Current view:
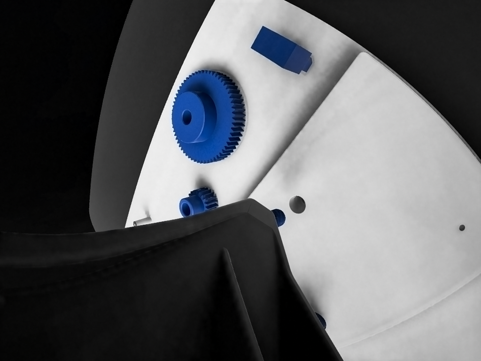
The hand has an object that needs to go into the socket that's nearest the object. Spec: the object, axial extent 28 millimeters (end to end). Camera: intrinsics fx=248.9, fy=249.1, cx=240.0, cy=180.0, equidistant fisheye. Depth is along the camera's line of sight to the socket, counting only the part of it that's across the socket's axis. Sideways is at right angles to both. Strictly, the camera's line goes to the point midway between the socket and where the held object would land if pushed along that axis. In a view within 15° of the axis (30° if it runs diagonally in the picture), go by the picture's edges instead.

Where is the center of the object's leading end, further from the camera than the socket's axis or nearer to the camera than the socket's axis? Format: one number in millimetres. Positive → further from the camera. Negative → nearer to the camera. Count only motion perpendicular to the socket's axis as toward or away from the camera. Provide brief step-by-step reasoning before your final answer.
Leading end at [277, 217], socket at [297, 204]
Gap along the axis ≈ 15.0 mm
Pushed straight in, it lands at [292, 208]
Its miss has a component of 5.8 px further from the camera
Scale that way ≈ 1.71 px/mm
Offset = 5.8 / 1.71 = 3.4 mm
So: 3.4
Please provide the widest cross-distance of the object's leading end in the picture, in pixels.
18 px
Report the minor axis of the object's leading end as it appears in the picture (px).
16 px
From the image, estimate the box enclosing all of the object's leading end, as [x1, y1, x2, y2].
[268, 208, 285, 226]
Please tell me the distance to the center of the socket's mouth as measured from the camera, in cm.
12.4 cm
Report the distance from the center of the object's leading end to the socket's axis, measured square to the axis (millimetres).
3.4 mm
